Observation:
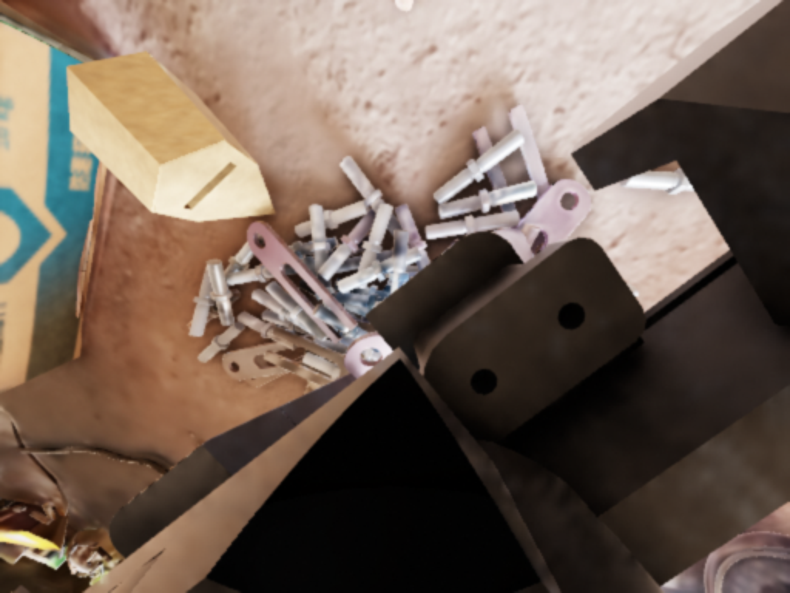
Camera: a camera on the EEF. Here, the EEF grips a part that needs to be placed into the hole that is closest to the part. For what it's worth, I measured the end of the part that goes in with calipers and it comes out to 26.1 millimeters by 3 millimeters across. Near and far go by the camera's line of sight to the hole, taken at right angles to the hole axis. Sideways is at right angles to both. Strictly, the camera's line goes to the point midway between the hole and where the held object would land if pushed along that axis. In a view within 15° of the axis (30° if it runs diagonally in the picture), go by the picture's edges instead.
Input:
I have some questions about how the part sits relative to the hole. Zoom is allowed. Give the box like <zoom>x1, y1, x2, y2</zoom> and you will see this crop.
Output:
<zoom>110, 80, 500, 470</zoom>
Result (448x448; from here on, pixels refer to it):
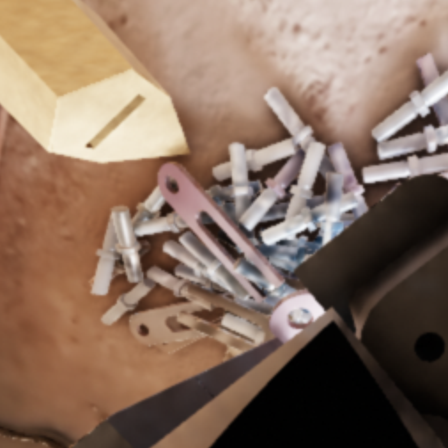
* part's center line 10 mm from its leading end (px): (300, 316)
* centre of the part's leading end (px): (282, 299)
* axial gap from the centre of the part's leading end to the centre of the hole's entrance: 0.0884 m

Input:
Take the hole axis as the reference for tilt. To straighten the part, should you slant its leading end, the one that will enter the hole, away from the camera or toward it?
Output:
away
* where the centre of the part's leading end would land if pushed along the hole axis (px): (98, 101)
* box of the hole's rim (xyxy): [83, 93, 146, 149]

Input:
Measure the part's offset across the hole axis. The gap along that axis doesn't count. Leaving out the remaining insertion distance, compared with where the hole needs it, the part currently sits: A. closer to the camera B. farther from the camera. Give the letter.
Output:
A

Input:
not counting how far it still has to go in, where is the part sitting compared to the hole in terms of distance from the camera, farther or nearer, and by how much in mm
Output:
nearer, 13.5 mm
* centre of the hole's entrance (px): (115, 122)

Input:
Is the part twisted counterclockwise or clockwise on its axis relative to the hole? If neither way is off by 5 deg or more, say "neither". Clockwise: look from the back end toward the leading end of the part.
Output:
counterclockwise

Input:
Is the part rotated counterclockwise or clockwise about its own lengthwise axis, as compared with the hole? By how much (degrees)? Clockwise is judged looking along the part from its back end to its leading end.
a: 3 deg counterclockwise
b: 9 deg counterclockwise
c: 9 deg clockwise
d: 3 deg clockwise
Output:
b
